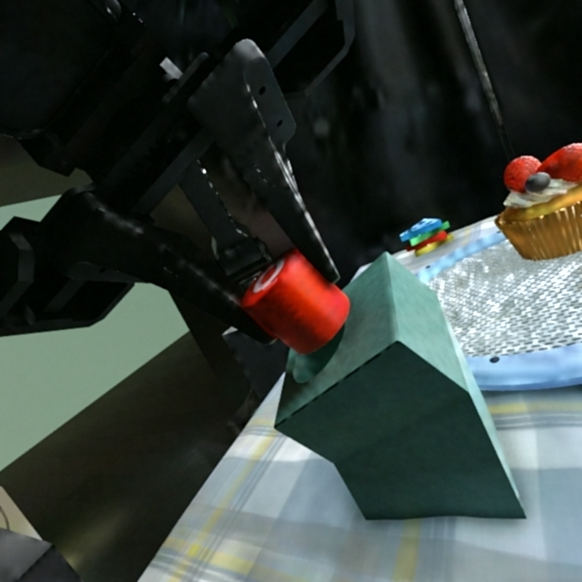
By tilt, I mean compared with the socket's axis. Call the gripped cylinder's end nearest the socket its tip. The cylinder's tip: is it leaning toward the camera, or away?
away
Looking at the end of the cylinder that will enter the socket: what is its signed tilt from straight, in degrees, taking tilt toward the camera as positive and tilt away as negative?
-4.3°
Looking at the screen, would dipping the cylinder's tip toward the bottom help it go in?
No
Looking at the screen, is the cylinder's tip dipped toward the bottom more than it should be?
Yes
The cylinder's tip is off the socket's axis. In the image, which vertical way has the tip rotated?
Down
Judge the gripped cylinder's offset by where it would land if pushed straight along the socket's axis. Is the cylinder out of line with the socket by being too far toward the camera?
Yes
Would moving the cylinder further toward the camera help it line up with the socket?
No
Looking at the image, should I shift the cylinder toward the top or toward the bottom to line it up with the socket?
Shift it toward the bottom of the image.
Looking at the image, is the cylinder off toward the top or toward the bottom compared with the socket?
It's off toward the top of the image.
